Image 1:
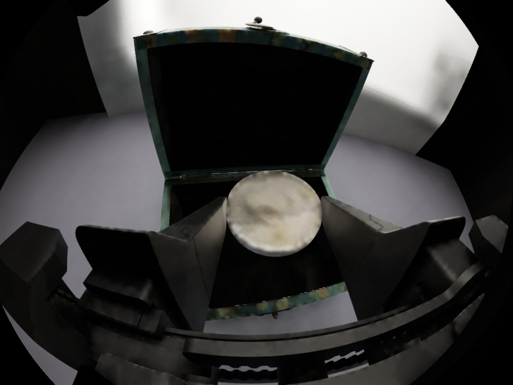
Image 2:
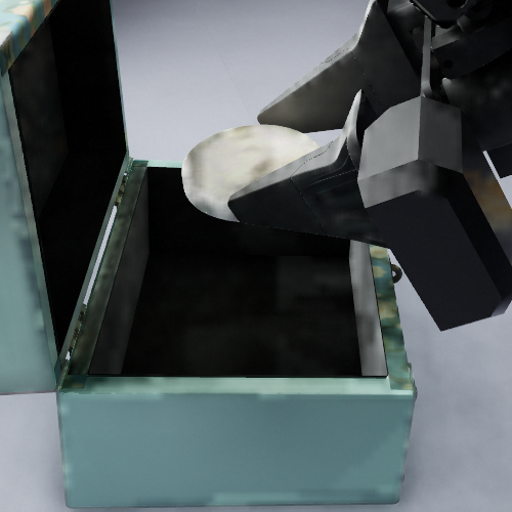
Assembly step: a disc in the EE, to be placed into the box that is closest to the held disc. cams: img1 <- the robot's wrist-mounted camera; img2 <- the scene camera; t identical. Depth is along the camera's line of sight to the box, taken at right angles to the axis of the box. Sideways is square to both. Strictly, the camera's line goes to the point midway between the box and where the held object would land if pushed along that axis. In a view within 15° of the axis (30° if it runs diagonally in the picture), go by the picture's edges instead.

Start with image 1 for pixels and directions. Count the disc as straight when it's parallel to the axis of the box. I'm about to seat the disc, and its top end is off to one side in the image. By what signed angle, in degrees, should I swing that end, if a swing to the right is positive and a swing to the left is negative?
8°
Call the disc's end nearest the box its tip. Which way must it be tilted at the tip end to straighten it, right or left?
left
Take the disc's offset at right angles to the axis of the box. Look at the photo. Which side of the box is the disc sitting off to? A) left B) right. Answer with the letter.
B
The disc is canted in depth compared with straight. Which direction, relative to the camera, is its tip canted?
Toward the camera
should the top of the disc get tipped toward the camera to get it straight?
yes
